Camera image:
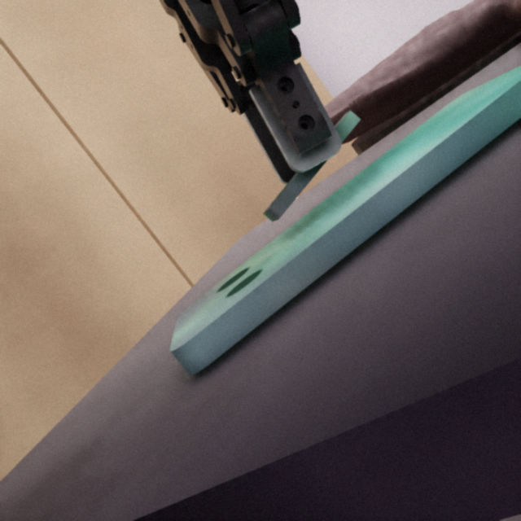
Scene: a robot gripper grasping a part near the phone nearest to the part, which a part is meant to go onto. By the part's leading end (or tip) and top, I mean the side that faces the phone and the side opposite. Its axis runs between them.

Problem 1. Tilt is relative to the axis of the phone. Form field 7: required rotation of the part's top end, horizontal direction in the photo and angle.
Right, 13°
